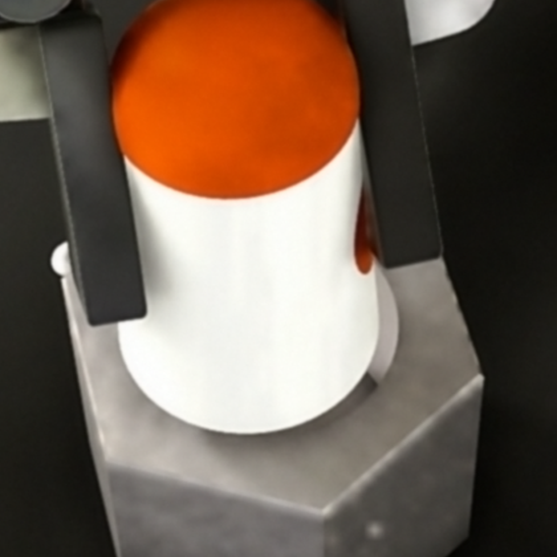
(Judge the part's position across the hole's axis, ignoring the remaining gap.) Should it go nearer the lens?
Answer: No

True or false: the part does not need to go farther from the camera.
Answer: False

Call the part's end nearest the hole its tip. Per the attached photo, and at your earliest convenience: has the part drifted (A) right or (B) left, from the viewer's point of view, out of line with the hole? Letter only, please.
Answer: B

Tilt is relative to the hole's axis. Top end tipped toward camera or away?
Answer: away

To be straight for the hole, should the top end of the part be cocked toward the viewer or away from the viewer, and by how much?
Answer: Toward the viewer, 4°

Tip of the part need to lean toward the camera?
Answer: No
